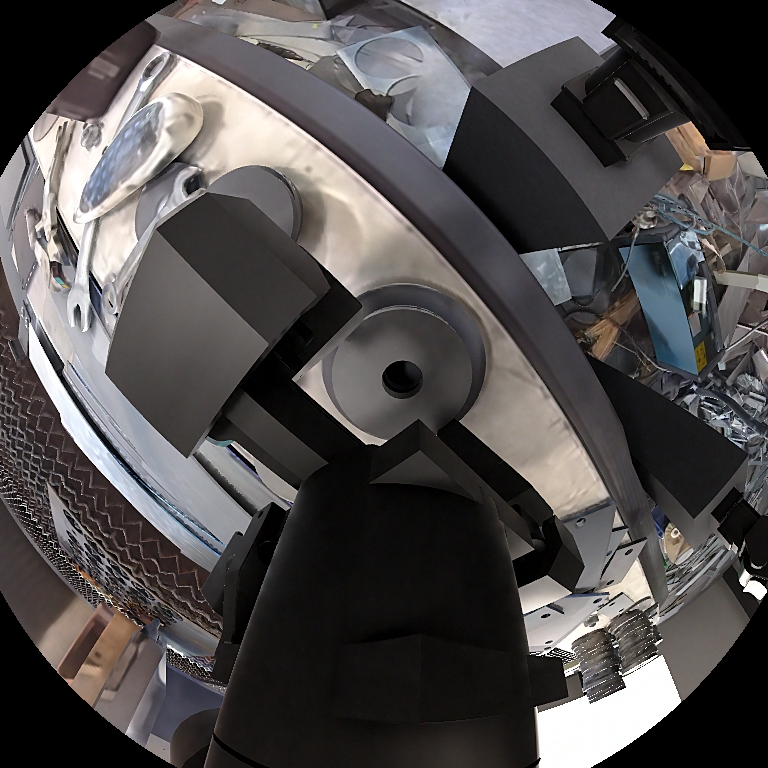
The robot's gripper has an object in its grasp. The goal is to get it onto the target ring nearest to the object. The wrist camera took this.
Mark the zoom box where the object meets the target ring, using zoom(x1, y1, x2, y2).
zoom(250, 240, 500, 490)
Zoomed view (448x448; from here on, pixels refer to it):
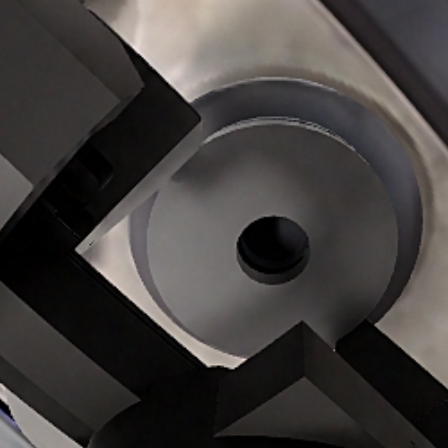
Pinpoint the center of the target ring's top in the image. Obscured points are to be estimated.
[274, 236]
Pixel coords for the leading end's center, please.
[272, 241]
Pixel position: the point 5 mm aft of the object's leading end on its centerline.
[273, 248]
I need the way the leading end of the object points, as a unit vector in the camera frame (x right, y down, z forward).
[0.02, -0.40, 0.92]
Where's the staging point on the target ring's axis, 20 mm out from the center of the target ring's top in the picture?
[273, 257]
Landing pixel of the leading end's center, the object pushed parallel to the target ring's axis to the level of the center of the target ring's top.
[272, 235]
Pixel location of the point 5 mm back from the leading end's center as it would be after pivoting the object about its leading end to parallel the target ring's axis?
[272, 246]
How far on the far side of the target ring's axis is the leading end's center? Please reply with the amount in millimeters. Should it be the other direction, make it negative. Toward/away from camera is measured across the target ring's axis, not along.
-0.4
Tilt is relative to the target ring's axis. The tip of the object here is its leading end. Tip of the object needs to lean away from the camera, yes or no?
Yes
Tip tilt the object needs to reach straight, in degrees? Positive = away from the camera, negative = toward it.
+4°
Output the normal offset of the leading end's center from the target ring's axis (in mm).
0.7
